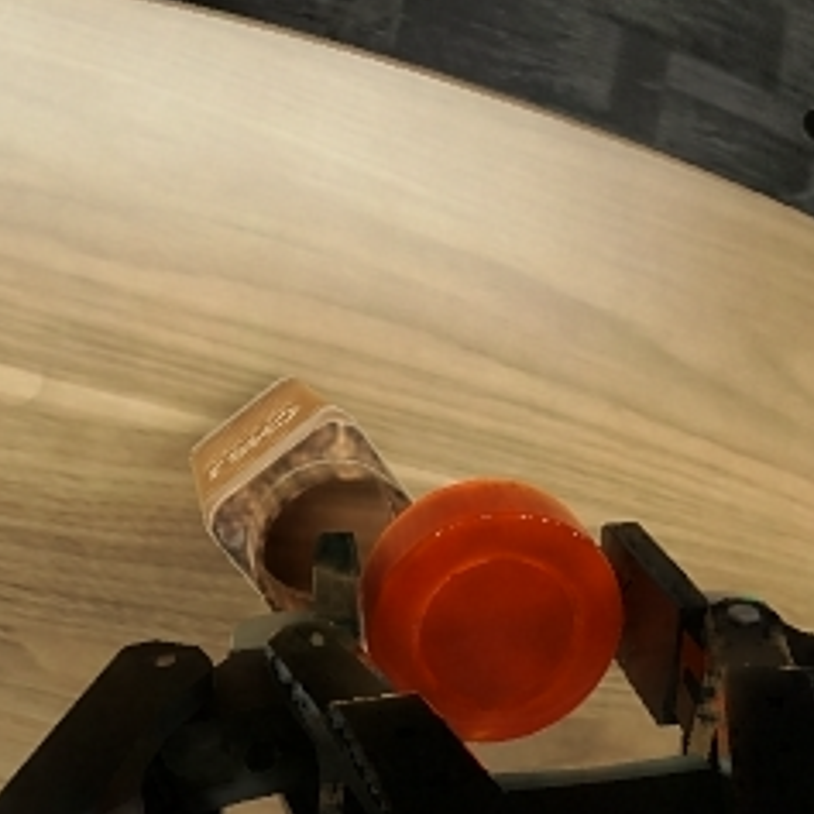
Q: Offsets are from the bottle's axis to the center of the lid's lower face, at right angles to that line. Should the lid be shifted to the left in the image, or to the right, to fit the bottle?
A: It should be shifted to the left.

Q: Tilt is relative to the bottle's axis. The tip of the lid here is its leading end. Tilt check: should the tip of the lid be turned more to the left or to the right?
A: left

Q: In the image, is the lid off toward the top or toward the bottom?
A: Top

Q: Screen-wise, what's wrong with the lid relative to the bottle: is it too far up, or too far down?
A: It's too far up on the screen.

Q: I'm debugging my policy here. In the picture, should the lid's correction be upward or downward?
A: Downward

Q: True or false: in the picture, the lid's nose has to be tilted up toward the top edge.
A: False
